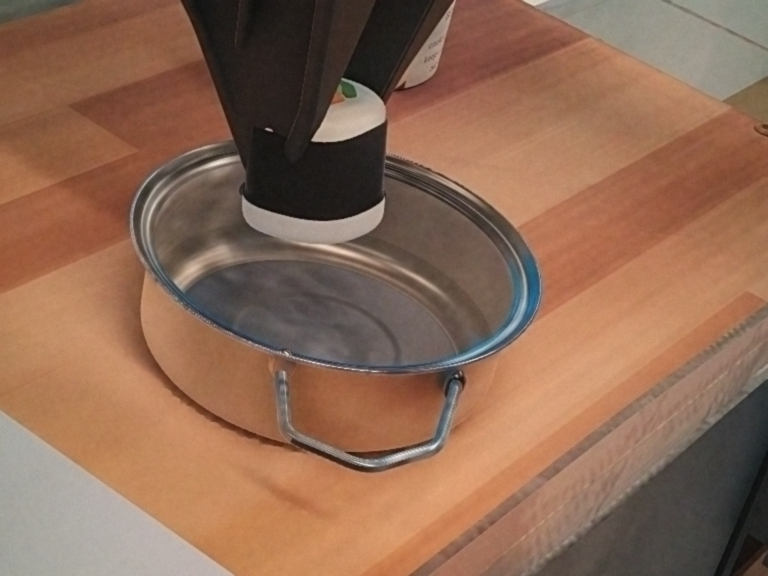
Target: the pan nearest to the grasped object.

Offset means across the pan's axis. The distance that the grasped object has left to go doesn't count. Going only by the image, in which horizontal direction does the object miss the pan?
Leftward
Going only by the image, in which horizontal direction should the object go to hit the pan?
Rightward
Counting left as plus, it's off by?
7 mm
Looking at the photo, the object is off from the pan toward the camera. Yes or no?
No
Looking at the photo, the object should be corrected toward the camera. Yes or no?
Yes
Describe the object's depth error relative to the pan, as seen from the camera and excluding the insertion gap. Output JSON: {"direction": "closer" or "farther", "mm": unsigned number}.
{"direction": "farther", "mm": 5}
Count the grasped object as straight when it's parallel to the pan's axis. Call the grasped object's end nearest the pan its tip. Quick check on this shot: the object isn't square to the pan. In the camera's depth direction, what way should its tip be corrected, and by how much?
Away from the camera, 6°
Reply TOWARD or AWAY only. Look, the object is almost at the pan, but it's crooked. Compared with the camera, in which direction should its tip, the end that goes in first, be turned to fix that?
AWAY
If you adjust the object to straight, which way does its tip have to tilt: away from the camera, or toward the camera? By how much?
Away from the camera, 6 degrees
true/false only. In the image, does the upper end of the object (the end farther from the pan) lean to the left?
true
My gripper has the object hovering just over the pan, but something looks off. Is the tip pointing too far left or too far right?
Too far right.
